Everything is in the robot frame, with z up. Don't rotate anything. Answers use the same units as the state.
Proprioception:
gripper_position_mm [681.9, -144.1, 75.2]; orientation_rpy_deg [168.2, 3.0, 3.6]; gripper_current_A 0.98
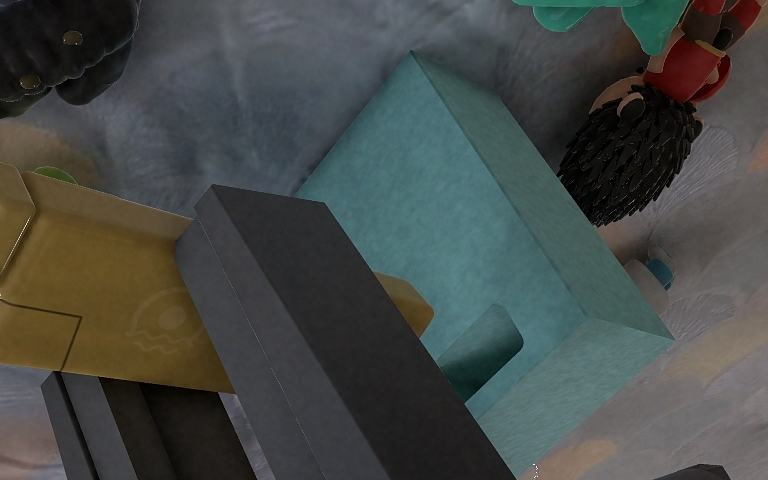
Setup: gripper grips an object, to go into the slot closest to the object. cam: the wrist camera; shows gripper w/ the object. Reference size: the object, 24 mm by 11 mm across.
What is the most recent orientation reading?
[168.2, 3.0, 3.6]
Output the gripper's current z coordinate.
75.2
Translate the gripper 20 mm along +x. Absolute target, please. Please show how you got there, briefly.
Now at [681.9, -144.1, 75.2]
Move by [20.0, 0.0, 0.0]
x: 681.9 + 20.0 = 701.9
y: -144.1 + 0.0 = -144.1
z: 75.2 + 0.0 = 75.2
=> [701.9, -144.1, 75.2]
